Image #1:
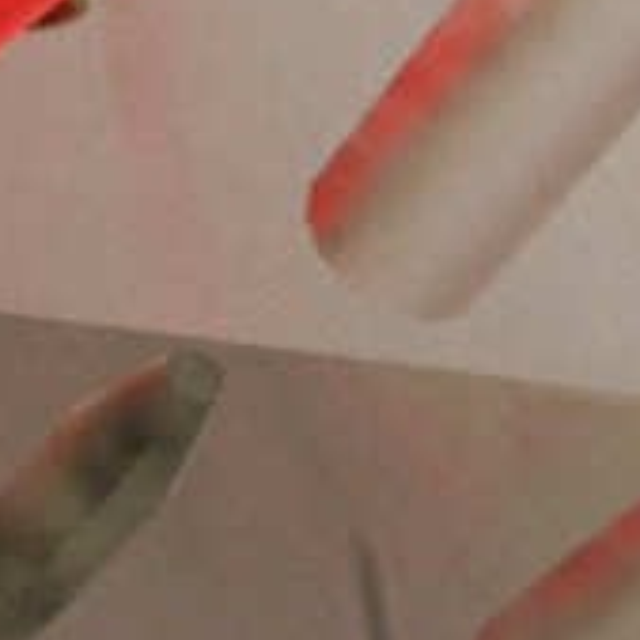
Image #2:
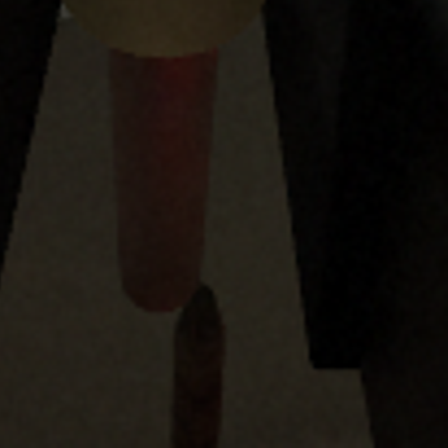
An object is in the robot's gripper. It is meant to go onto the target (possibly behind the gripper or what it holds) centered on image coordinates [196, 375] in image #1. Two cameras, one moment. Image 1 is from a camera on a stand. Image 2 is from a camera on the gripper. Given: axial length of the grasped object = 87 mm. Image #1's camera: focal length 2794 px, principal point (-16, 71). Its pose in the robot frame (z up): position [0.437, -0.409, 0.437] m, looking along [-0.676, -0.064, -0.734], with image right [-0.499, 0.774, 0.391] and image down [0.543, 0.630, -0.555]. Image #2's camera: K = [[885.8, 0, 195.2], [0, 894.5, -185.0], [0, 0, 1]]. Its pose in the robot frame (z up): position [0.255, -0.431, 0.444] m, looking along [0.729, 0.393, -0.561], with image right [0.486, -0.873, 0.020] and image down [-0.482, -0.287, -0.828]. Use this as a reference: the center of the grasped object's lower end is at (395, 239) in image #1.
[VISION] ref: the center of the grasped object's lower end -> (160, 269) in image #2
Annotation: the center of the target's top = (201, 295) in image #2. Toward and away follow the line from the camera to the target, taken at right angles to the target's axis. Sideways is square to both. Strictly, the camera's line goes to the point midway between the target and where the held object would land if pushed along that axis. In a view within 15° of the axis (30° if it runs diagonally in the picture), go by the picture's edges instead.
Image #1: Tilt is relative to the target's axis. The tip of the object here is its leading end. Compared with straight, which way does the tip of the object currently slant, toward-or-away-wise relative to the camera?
Toward the camera
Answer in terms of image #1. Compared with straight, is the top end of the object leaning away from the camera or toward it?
Away
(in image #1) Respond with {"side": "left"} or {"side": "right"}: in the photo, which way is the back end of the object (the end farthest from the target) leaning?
{"side": "left"}
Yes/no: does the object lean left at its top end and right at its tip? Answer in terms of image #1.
yes
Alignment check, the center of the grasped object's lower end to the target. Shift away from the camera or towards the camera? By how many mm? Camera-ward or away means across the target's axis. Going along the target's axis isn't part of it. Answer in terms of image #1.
towards, 6.6 mm
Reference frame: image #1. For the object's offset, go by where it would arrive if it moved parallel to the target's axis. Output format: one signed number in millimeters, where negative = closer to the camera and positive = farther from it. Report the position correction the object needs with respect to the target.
-6.6
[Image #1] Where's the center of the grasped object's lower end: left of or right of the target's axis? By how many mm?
right, 3.1 mm
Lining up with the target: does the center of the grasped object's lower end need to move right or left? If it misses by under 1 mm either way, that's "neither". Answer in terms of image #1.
left
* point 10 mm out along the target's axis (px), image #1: (270, 295)
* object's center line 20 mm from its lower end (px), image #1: (569, 28)
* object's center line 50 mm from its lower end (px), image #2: (163, 63)
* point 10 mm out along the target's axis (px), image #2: (202, 260)
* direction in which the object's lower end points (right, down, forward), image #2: [-0.03, 0.77, 0.63]
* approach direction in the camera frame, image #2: [-0.02, 0.83, 0.56]
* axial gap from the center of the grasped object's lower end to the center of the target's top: 14.1 mm
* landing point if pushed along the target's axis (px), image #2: (160, 318)
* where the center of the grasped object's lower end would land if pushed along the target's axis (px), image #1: (285, 352)
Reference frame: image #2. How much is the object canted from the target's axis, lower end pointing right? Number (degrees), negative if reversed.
-0.7
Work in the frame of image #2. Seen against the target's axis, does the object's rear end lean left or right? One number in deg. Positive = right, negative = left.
0.7
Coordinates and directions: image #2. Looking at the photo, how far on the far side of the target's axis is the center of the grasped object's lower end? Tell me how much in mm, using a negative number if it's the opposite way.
-3.7
